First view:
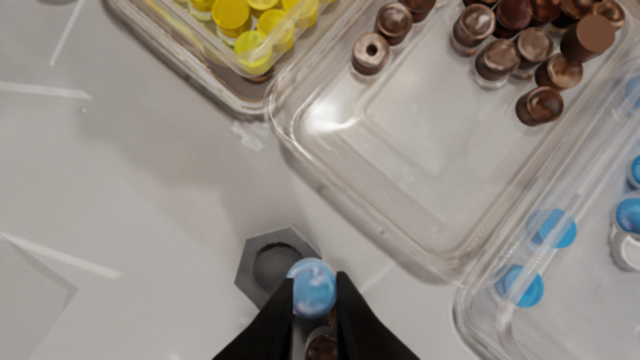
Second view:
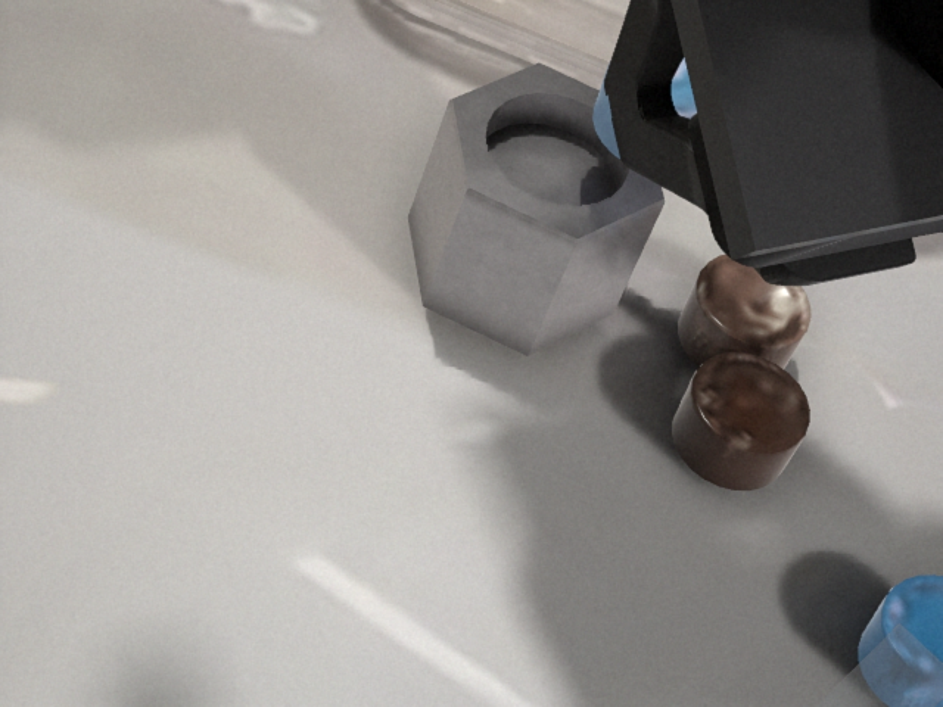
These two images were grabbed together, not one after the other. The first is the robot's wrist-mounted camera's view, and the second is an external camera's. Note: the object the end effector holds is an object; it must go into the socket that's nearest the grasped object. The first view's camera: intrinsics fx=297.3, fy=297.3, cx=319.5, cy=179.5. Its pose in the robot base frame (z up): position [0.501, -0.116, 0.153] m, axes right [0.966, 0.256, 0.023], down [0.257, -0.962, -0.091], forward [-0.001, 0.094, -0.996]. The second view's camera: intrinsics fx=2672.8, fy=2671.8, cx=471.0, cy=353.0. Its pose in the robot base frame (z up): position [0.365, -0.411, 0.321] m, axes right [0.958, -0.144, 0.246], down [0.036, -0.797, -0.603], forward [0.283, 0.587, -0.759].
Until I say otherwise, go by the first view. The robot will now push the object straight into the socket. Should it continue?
No. Move the object 13.4 mm left and 3.2 mm up in the image. Then push it straight in.
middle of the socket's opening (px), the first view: (278, 271)
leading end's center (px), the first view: (311, 282)
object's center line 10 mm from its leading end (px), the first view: (310, 289)
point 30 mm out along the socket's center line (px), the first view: (266, 292)
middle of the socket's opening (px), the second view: (558, 148)
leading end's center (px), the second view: (651, 130)
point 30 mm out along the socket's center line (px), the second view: (613, 13)
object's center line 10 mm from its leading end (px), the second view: (669, 86)
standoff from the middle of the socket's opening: 5.0 mm
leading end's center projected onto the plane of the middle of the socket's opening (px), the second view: (641, 152)
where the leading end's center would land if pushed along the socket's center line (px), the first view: (311, 279)
